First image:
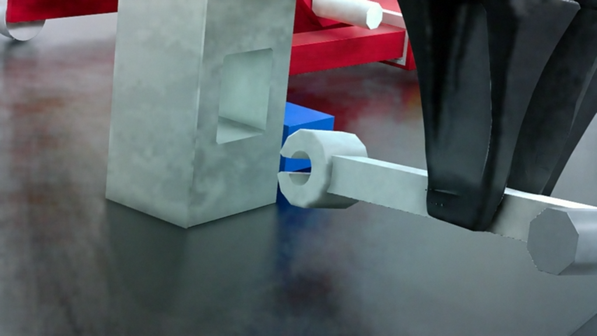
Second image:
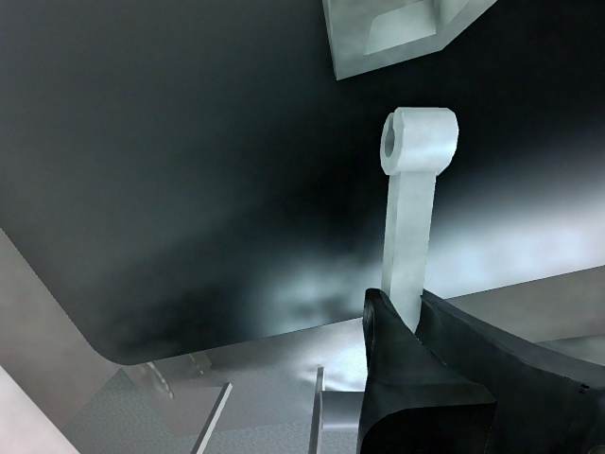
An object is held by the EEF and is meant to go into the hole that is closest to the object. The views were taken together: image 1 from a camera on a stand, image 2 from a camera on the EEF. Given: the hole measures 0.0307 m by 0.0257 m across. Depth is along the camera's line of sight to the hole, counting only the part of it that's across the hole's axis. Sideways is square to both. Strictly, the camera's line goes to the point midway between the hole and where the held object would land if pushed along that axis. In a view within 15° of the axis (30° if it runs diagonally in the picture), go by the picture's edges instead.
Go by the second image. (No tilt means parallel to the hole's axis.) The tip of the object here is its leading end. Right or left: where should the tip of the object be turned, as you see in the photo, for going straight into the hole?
left
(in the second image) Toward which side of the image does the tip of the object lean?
Right
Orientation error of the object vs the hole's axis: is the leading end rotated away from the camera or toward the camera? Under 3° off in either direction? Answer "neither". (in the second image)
away
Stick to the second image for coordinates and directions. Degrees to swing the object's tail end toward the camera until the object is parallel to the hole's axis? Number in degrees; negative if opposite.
-11
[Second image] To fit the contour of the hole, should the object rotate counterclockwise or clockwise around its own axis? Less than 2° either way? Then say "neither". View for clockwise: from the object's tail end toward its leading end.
counterclockwise
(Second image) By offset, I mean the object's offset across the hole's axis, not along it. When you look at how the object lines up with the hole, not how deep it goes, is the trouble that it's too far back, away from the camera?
Yes
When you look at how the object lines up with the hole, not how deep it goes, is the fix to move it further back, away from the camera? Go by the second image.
No
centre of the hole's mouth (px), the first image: (244, 95)
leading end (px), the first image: (299, 163)
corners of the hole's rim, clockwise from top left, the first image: (223, 55), (273, 47), (265, 133), (215, 144)
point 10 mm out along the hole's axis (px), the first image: (267, 102)
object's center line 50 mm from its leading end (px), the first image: (402, 187)
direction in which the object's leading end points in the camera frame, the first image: [-0.63, -0.15, 0.76]
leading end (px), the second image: (417, 110)
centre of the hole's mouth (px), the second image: (412, 25)
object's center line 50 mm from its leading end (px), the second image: (405, 235)
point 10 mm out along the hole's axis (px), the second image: (415, 64)
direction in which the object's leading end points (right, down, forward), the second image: [0.01, -0.98, -0.20]
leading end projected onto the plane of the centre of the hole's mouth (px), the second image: (412, 43)
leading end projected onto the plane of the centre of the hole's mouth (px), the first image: (249, 147)
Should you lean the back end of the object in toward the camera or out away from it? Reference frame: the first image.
away
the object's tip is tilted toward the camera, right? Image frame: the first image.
no
